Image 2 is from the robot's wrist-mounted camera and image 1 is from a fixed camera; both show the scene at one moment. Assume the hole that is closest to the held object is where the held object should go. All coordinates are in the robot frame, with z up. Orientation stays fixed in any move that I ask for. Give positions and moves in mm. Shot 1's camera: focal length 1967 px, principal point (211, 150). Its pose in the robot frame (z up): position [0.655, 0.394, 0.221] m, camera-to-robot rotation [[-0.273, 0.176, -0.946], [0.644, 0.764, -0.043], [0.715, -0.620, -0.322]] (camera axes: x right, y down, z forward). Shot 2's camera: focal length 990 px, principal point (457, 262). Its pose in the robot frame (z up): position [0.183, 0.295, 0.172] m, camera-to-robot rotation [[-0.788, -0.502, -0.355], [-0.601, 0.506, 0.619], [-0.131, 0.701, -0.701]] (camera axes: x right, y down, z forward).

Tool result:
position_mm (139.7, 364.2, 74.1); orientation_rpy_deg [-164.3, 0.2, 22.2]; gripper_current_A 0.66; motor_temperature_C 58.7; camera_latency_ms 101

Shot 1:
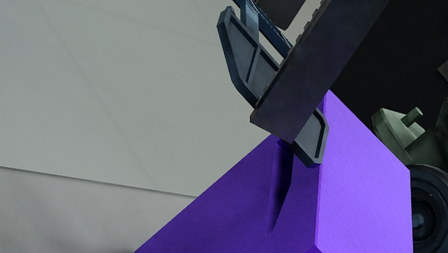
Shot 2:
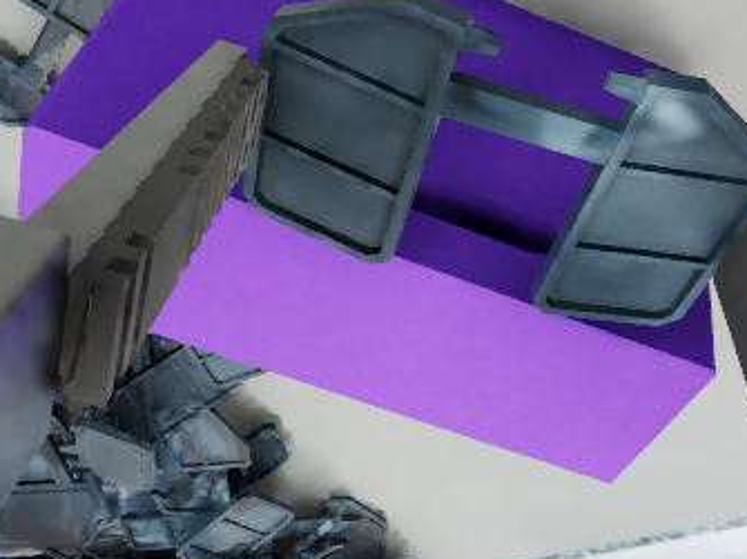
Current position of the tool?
(139.7, 364.2, 74.1)
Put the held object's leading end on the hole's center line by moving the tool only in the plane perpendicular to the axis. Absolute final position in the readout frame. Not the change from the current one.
(138.4, 363.8, 52.8)
